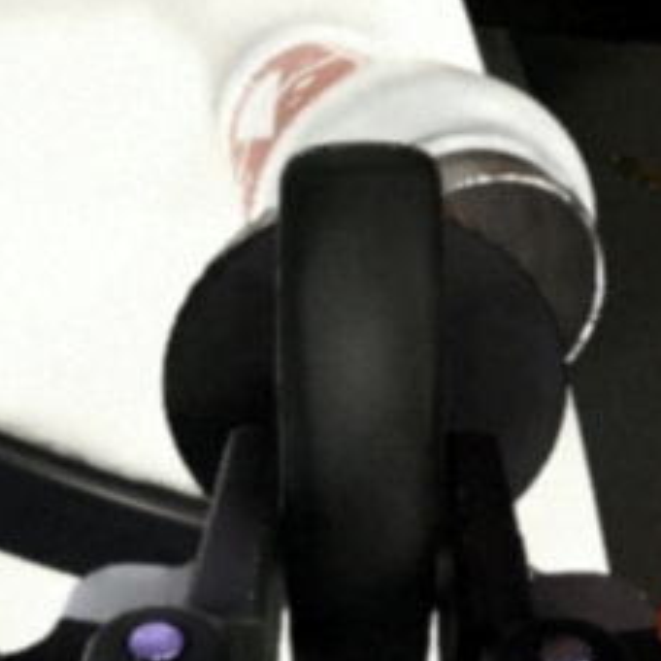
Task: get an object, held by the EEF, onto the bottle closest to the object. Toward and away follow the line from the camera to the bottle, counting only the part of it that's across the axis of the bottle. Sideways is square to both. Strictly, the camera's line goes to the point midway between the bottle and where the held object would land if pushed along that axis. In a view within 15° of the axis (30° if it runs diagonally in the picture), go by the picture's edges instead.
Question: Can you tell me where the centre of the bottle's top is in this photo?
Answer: (490, 303)
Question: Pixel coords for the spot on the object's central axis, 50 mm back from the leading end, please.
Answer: (362, 501)
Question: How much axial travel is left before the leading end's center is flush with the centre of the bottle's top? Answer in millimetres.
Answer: 10.1 mm
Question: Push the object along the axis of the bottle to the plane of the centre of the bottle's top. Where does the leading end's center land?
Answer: (354, 330)
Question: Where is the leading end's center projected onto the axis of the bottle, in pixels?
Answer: (509, 323)
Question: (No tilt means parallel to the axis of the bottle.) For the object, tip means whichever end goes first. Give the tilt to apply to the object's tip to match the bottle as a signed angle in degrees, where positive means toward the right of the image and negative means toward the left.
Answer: -9°
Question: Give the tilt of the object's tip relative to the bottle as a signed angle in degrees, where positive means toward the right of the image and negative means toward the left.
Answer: +9°
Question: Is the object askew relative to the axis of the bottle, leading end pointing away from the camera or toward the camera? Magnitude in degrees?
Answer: away, 12 degrees
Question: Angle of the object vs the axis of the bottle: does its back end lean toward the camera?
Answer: yes
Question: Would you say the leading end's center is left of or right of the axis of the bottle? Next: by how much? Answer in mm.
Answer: left, 26.2 mm
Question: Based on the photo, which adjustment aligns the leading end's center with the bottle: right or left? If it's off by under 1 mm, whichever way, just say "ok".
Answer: right
